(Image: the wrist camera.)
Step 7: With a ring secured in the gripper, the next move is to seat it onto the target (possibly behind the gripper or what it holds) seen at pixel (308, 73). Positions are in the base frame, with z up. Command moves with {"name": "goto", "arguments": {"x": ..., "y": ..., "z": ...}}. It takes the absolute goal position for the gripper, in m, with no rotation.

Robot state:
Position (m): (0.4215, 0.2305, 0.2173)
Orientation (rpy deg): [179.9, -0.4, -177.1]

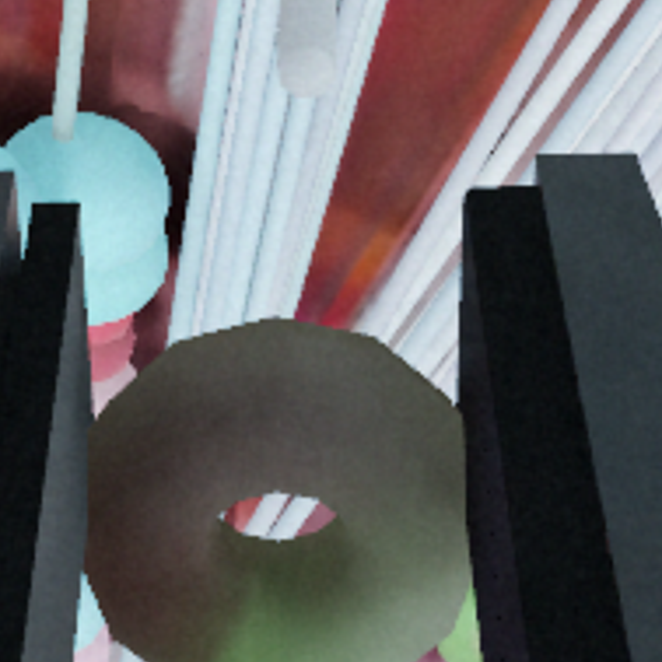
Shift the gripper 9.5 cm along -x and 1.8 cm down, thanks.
{"name": "goto", "arguments": {"x": 0.3265, "y": 0.2305, "z": 0.1993}}
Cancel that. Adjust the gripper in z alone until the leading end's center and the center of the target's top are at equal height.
{"name": "goto", "arguments": {"x": 0.4215, "y": 0.2305, "z": 0.1882}}
